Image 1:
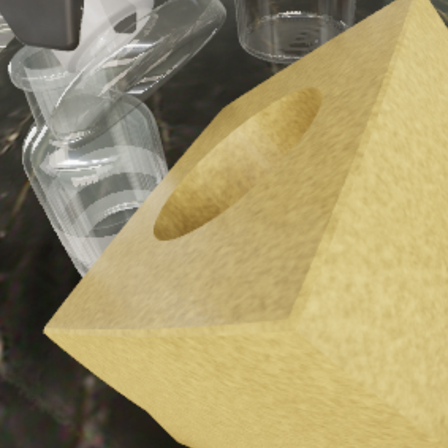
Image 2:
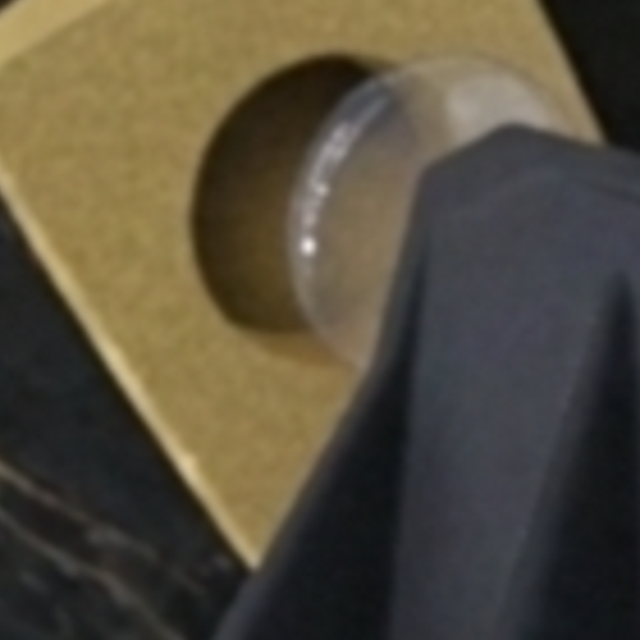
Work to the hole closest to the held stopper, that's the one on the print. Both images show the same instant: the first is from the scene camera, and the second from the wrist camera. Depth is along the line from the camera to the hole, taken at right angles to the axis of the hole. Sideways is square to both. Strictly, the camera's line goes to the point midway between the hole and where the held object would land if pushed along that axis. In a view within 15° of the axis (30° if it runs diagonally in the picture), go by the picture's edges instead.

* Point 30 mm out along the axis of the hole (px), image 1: (124, 30)
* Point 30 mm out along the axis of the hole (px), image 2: (453, 257)
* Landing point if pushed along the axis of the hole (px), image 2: (363, 195)
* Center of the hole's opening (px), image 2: (343, 212)
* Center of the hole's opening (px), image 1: (233, 159)
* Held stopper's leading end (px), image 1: (150, 84)
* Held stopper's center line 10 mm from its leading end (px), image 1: (115, 42)
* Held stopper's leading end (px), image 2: (434, 221)

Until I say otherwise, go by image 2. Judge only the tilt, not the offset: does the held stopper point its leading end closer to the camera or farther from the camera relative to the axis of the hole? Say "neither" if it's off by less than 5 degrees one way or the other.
Closer

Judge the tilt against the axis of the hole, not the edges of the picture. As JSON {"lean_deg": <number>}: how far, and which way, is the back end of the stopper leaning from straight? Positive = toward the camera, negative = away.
{"lean_deg": -6}
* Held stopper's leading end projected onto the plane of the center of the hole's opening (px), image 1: (221, 166)

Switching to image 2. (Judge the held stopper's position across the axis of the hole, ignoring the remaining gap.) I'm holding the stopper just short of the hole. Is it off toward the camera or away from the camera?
It's off away from the camera.

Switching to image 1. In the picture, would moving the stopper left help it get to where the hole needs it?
No

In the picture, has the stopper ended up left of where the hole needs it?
Yes
